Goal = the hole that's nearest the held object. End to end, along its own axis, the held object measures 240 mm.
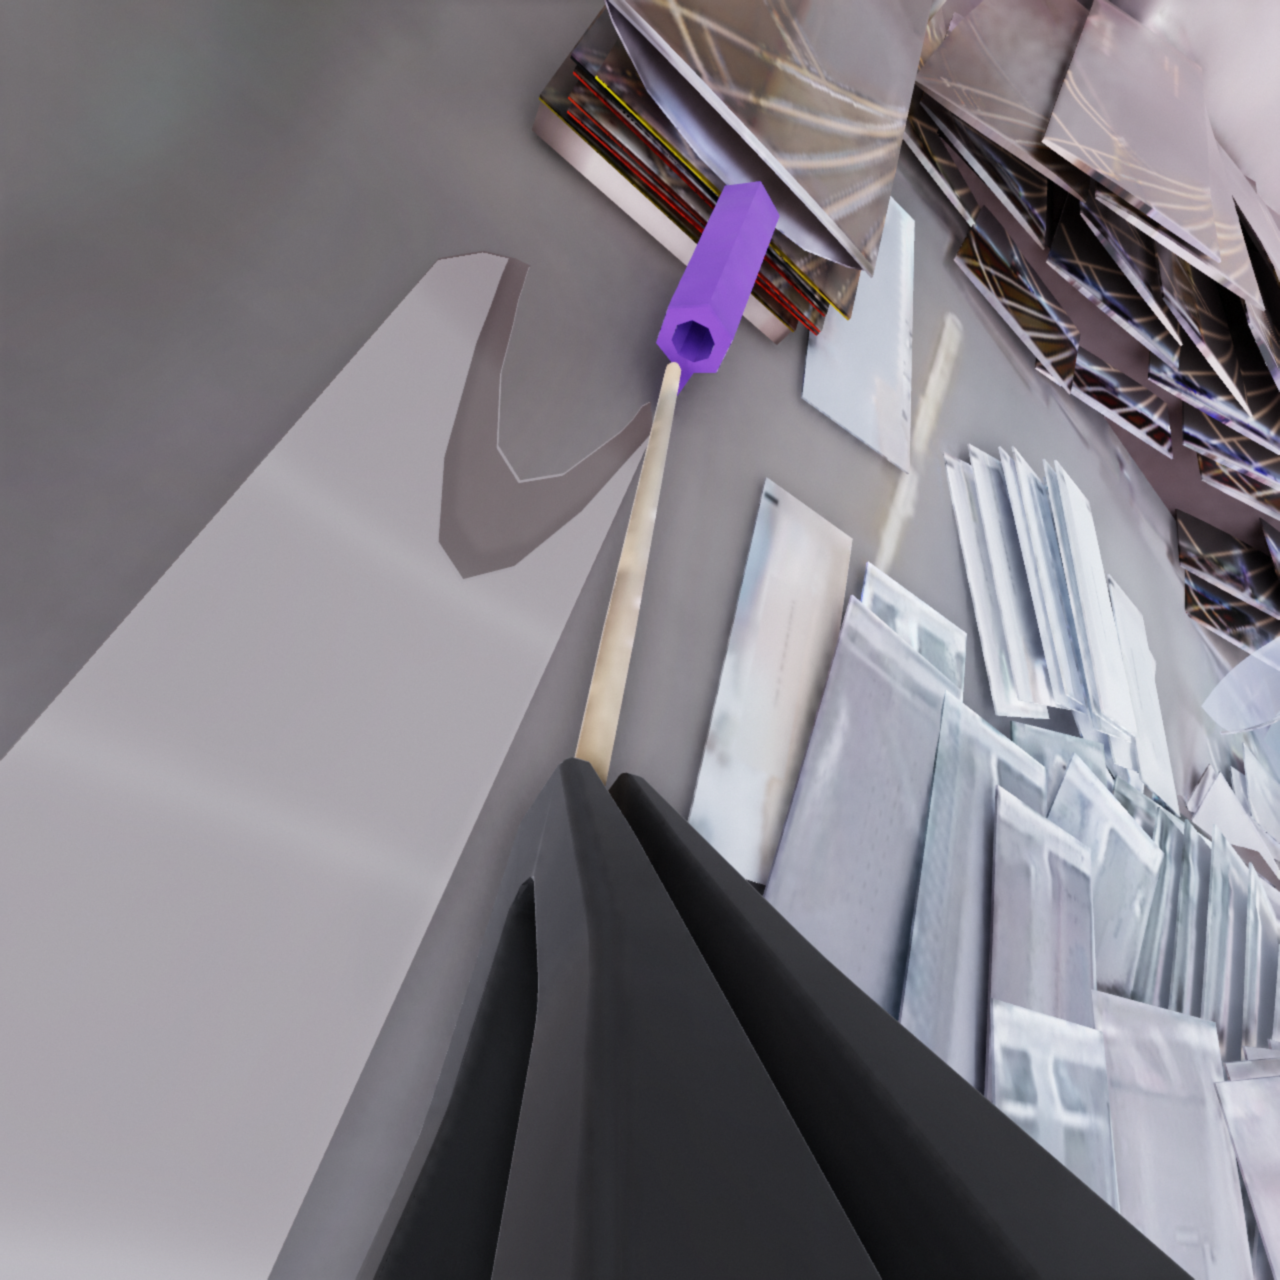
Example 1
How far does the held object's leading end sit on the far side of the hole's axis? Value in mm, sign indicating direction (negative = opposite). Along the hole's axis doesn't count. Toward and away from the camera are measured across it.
5
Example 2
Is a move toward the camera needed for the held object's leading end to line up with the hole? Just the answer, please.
Yes
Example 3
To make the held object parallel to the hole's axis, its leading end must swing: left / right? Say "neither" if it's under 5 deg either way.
Right
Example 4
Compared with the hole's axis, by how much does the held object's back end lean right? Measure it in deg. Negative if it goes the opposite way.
8
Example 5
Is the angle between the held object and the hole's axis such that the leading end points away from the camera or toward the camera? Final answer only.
Away
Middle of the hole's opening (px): (692, 342)
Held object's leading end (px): (674, 366)
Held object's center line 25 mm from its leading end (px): (654, 459)
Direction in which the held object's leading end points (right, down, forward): [0.17, -0.90, 0.41]
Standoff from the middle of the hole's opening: 3 mm
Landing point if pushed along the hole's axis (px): (677, 357)
